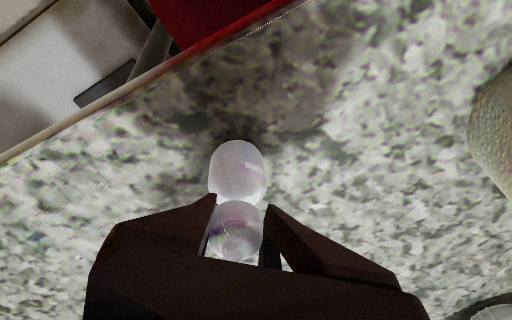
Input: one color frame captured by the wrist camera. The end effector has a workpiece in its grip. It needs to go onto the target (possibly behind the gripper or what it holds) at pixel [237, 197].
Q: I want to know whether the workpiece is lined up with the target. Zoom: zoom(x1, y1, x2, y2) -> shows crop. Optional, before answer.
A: zoom(130, 130, 300, 300)
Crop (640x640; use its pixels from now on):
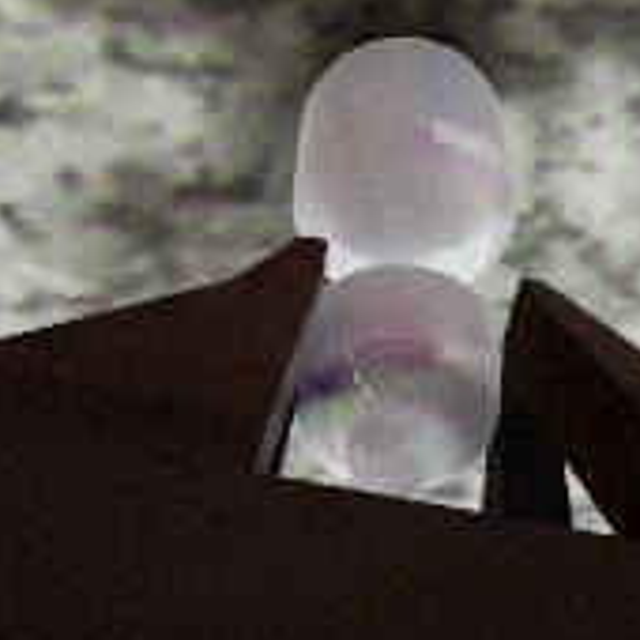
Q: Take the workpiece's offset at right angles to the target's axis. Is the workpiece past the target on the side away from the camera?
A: No
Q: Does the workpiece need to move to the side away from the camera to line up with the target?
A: Yes
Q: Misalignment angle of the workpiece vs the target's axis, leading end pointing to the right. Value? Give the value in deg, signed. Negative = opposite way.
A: 4.4
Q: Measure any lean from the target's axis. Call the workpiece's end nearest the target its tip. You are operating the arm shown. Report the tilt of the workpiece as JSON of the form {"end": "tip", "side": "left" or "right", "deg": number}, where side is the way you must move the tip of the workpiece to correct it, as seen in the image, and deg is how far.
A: {"end": "tip", "side": "left", "deg": 4.4}
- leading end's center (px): (402, 337)
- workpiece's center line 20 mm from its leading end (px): (389, 473)
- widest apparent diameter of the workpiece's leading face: 203 px
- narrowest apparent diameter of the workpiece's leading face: 150 px
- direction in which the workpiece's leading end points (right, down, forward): [0.02, -0.57, 0.82]
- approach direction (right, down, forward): [-0.05, -0.58, 0.81]
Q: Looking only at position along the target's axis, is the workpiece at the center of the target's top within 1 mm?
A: no
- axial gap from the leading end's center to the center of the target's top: 2.25 cm
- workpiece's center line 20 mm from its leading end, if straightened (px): (405, 475)
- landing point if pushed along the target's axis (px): (399, 210)
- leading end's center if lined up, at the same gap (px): (409, 383)
